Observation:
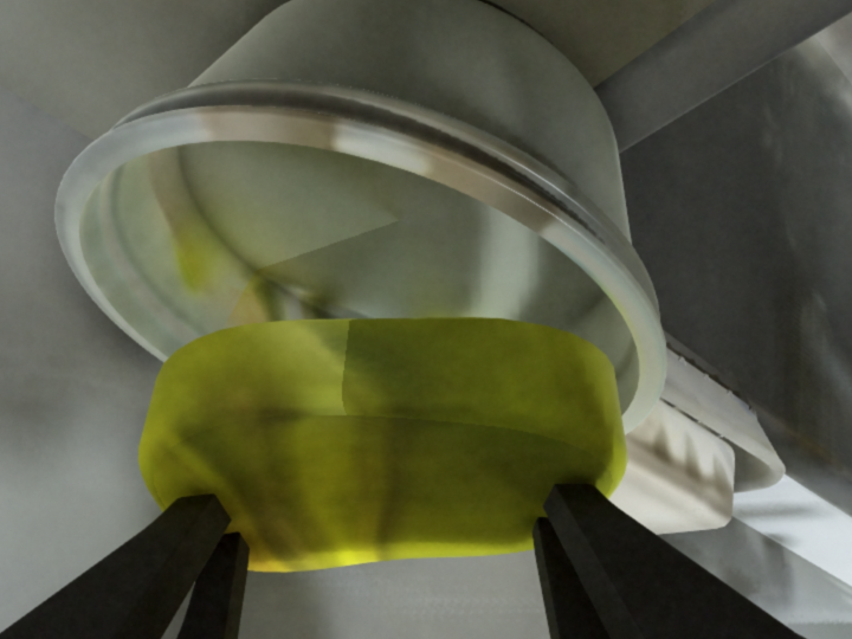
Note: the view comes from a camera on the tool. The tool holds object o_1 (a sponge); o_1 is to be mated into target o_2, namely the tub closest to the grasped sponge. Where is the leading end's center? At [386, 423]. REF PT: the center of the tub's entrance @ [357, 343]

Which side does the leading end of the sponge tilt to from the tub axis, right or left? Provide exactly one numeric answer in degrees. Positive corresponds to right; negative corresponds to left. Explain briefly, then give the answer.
Leading end at [386, 423]
20 mm back along its center line: [389, 518]
If it were straight, that would be at [362, 518]
The difference has a component of 26.1 px right
At about 5.26 px/mm, that's 26.1 / 5.26 = 5.0 mm
Its back end leans asin(5.0 / 20) = 14° that way, so its leading end points left
Final answer: -14

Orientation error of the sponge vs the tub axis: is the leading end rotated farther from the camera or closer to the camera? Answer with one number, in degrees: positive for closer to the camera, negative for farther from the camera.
-6

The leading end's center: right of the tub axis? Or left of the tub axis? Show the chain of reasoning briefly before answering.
Leading end at [386, 423], tub at [357, 343]
Gap along the axis ≈ 17.4 mm
Pushed straight in, it lands at [406, 350]
Its miss has a component of 48.6 px right
Scale that way ≈ 4.6 px/mm
Offset = 48.6 / 4.6 = 10.6 mm
Final answer: right

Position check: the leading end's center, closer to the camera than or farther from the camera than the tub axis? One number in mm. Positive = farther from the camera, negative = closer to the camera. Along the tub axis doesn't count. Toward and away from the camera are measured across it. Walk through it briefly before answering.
Leading end at [386, 423], tub at [357, 343]
Gap along the axis ≈ 17.4 mm
Pushed straight in, it lands at [406, 350]
Its miss has a component of 6.5 px closer to the camera
Scale that way ≈ 2.13 px/mm
Offset = 6.5 / 2.13 = 3.1 mm
Final answer: -3.1

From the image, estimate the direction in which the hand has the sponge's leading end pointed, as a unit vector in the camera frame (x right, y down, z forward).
[-0.05, -0.83, 0.55]
